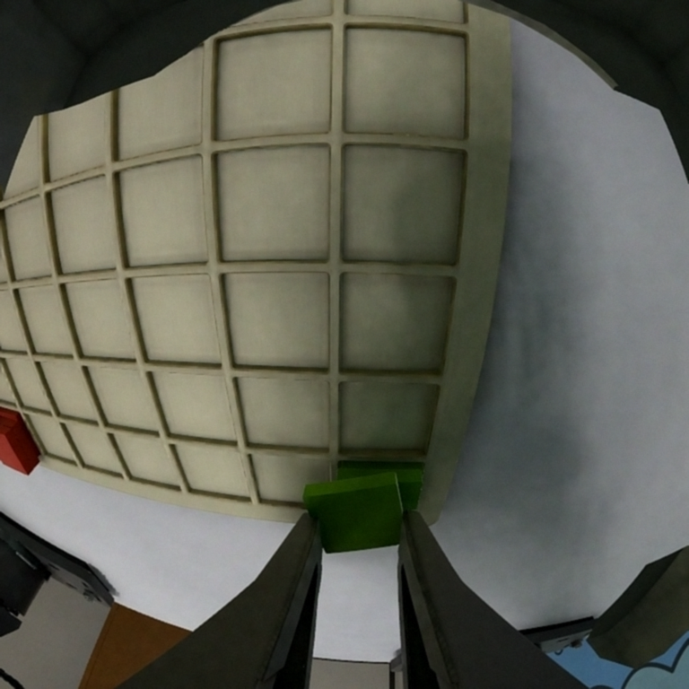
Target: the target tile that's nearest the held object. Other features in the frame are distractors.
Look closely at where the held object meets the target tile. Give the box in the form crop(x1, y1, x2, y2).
crop(200, 360, 460, 620)
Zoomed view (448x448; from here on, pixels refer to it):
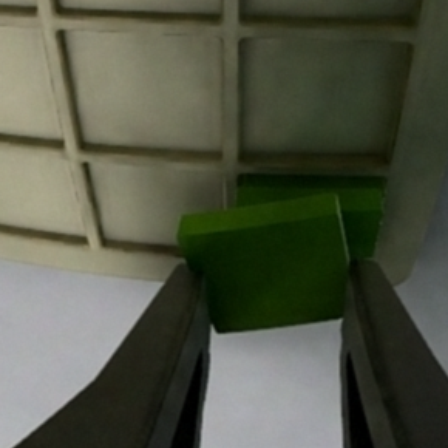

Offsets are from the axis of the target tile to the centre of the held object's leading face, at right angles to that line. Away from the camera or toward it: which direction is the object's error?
Toward the camera.

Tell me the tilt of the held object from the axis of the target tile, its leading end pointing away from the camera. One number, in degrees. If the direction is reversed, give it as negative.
9

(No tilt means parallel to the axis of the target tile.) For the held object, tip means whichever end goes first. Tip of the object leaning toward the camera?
No

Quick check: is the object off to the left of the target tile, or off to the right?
It's off to the left.

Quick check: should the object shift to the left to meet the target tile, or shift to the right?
It should shift to the right.

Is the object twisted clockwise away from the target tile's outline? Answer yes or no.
No

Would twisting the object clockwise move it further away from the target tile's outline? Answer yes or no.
No

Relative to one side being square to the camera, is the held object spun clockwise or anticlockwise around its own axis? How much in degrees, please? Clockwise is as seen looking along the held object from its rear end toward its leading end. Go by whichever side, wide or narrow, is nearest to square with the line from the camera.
anticlockwise, 12°

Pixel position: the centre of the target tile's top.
(305, 255)

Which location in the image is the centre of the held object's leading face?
(272, 258)

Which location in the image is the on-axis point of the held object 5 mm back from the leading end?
(272, 280)

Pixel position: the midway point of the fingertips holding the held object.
(276, 282)

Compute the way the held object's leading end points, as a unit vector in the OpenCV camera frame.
[0.04, -0.30, 0.95]

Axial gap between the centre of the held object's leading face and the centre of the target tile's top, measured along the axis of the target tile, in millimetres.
5.3 mm

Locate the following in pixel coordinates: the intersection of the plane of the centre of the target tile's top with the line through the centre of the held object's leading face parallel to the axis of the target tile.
(273, 235)

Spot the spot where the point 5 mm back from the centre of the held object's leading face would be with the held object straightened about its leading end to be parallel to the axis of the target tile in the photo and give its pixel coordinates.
(271, 282)

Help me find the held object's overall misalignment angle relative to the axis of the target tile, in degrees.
9°
